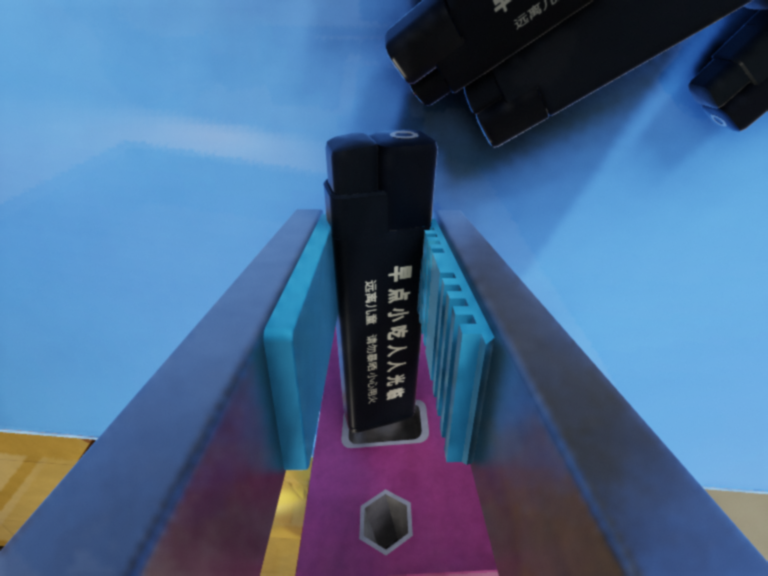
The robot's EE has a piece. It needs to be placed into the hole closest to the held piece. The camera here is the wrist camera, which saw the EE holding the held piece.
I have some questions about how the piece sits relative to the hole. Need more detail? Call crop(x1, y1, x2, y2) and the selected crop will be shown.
crop(250, 170, 540, 460)
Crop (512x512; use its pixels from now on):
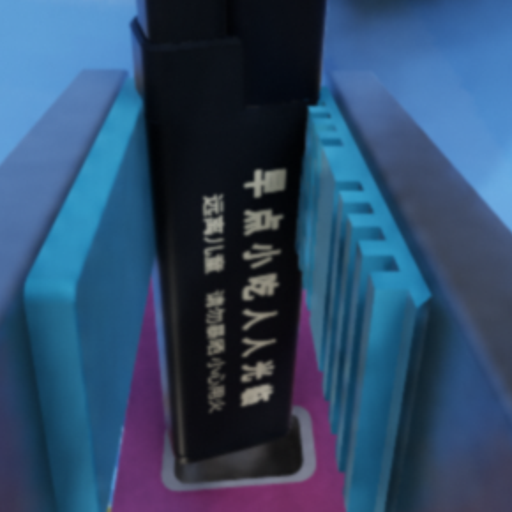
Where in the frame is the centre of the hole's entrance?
(237, 446)
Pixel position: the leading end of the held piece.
(227, 427)
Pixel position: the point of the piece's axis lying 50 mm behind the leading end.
(227, 179)
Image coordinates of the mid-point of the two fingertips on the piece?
(227, 158)
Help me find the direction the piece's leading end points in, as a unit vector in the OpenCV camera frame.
[-0.01, 0.81, 0.58]
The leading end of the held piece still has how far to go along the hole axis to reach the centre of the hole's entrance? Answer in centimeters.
0.15 cm
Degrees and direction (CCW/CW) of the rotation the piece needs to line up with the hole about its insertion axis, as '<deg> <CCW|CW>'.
16.5 CW
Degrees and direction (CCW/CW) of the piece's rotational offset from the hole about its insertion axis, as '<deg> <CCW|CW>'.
16.5 CCW
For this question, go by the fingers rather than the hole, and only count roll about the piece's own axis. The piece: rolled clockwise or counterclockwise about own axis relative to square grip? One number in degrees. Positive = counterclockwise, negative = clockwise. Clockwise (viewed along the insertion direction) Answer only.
16.0
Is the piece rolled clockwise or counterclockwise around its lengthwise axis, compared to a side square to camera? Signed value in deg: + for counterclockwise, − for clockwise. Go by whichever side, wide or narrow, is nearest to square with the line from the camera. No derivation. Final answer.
16.1
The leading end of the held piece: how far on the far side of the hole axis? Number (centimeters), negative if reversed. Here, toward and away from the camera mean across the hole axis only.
0.30
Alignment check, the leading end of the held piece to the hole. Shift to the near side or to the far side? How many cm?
Near side, 0.30 cm
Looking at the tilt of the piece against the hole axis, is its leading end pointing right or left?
Left
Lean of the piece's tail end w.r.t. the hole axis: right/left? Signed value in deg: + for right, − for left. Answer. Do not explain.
7.9
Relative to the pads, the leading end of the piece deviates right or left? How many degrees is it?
Right, 0.3 degrees
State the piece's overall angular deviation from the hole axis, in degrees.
7.9 degrees
